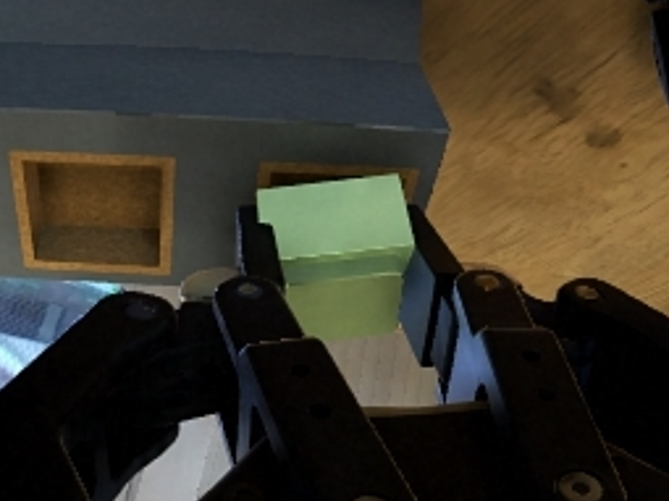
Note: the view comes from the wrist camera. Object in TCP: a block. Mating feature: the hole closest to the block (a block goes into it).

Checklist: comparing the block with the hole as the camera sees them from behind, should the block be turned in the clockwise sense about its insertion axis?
Yes
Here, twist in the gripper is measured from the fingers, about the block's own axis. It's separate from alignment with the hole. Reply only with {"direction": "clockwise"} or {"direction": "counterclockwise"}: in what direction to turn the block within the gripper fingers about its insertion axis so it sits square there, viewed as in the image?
{"direction": "clockwise"}
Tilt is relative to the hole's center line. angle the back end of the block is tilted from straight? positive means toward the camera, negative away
-11°
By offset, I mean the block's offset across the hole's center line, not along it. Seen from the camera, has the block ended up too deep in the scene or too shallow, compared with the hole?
Too shallow
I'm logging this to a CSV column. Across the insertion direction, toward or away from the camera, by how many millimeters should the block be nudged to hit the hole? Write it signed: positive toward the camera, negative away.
-4.8
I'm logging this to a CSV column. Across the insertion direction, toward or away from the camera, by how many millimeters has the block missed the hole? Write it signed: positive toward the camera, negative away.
4.8
